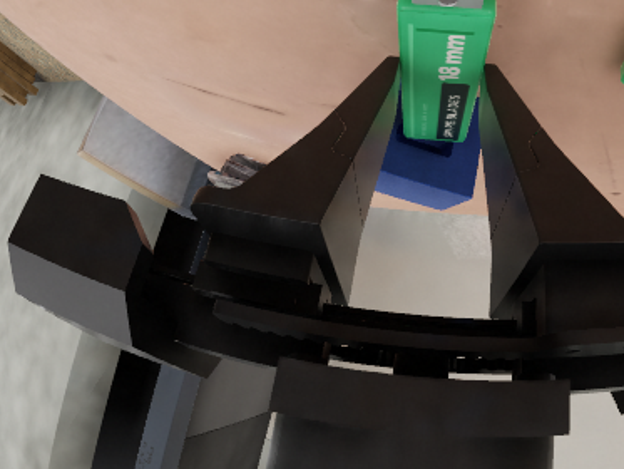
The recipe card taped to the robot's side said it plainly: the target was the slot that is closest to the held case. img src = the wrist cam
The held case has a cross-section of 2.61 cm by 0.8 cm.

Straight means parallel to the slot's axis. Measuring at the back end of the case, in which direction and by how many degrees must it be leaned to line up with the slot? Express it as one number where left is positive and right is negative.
-20°
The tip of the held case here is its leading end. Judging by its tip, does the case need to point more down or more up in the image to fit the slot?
up
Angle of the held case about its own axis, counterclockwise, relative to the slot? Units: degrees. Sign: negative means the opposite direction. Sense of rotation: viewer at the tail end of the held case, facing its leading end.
+6
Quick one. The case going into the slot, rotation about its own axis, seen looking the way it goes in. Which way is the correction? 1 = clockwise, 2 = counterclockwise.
1
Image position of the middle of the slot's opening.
[425, 140]
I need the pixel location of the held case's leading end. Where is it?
[435, 132]
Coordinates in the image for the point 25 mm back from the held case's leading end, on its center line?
[437, 108]
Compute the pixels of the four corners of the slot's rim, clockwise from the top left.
[399, 122], [454, 140], [450, 158], [394, 140]
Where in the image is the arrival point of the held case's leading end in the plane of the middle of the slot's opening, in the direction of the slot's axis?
[425, 139]
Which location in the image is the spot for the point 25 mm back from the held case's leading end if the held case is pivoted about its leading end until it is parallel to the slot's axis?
[460, 112]
